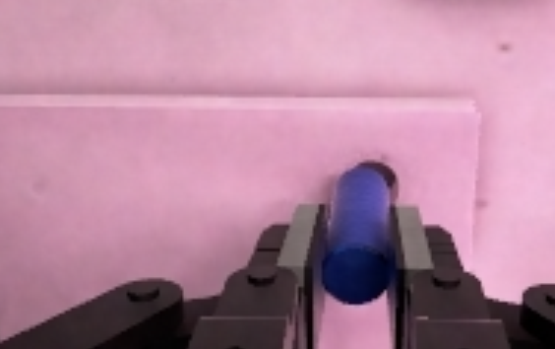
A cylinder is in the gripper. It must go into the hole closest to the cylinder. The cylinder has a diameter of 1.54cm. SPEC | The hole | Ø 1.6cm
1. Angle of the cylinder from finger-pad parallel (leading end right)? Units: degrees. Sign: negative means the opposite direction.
0.8
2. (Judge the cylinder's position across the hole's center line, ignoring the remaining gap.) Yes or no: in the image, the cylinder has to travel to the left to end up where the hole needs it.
No
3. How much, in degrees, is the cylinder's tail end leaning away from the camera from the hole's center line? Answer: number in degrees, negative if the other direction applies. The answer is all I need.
2.1
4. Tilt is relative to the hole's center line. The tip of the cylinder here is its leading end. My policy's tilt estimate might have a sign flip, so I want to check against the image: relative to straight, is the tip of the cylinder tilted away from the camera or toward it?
The tip is tilted toward the camera.
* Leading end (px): (361, 191)
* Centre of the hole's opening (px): (371, 188)
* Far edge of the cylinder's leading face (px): (360, 216)
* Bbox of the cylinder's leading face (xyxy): [334, 166, 388, 216]
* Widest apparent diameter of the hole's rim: 56 px
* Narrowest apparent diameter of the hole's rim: 52 px
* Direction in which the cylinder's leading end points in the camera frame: [0.00, -0.41, 0.91]
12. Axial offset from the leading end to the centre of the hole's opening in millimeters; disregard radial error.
Hard to tell from this far: probably 0 to 18 mm. A closer look would help.
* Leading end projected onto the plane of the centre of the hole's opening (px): (361, 187)
